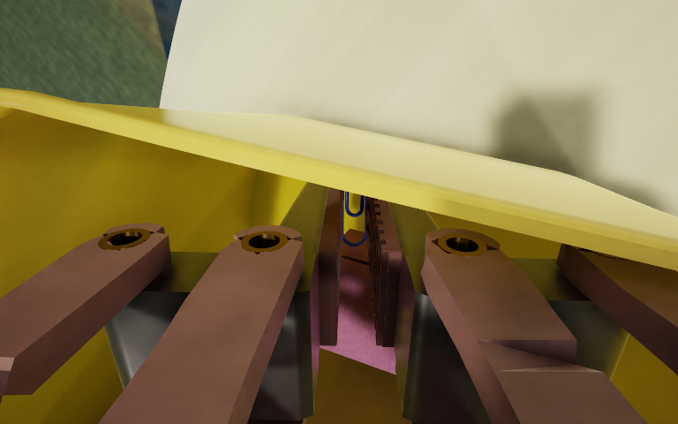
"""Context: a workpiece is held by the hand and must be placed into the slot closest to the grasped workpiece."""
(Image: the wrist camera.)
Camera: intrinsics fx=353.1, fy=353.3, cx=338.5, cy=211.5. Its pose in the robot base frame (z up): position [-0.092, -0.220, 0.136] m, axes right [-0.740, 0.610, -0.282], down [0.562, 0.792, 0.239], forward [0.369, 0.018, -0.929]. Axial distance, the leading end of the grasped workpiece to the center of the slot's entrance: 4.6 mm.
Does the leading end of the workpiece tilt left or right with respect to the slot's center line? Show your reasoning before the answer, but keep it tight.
Leading end at (353, 246)
10 mm back along its center line: (354, 215)
If it were straight, that would be at (359, 217)
The difference has a component of 5.8 px left
At about 3.2 px/mm, that's 5.8 / 3.2 = 1.8 mm
Its back end leans asin(1.8 / 10) = 10° that way, so its leading end points right
Answer: right
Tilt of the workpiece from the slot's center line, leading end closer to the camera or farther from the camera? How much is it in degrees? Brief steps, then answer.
If it were straight, the workpiece would be seen about 68° from end-on
It's seen about 79° from end-on
Its back end leans 79 - 68 = 11° farther from the camera, so its leading end points closer to the camera
Answer: 11° closer
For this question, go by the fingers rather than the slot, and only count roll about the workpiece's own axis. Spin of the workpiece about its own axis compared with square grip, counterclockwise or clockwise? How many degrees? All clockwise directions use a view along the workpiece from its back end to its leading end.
4° clockwise
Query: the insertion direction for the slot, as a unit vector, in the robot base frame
[0.77, 0.64, 0.00]
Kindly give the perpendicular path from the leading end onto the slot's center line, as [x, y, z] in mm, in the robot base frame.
[-1.1, 1.3, -0.6]
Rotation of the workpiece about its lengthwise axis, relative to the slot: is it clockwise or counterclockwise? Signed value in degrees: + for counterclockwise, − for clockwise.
+11
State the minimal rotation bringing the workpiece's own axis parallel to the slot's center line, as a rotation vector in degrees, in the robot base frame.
[-5, 7, -12]
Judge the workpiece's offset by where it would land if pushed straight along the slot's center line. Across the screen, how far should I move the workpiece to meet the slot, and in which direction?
1.8 mm to the right
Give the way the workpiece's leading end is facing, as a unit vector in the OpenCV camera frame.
[-0.01, 0.99, 0.10]
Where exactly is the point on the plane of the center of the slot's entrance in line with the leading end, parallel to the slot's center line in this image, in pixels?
(351, 259)
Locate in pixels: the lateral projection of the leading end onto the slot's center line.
(359, 247)
